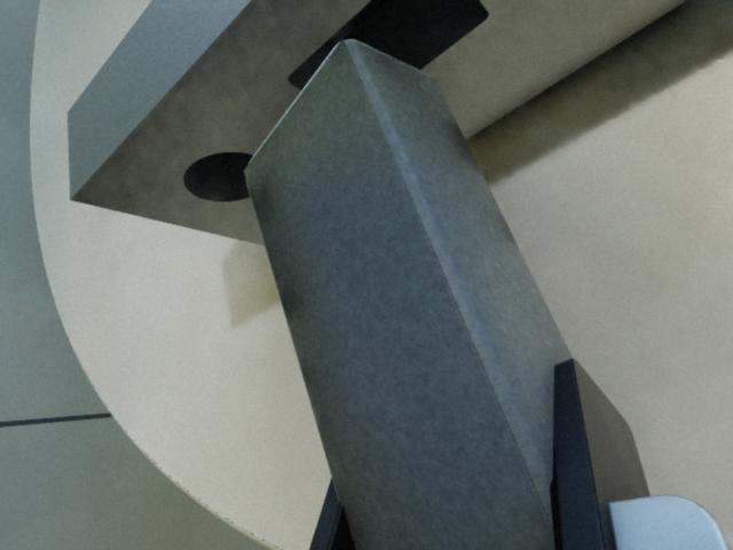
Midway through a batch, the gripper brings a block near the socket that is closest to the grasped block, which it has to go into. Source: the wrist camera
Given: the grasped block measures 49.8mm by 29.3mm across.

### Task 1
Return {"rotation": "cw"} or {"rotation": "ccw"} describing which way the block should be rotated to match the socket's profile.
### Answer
{"rotation": "cw"}

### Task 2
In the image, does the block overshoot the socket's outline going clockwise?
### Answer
No.

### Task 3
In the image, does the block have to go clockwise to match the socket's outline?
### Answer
Yes.

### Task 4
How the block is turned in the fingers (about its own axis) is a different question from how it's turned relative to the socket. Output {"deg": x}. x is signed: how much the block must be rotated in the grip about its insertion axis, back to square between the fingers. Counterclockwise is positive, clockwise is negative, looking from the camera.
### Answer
{"deg": -9.2}

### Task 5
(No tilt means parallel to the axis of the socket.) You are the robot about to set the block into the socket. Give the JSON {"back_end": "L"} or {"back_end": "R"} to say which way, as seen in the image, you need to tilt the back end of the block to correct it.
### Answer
{"back_end": "L"}

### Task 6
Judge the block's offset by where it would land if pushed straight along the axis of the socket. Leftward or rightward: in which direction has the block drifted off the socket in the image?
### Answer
Leftward
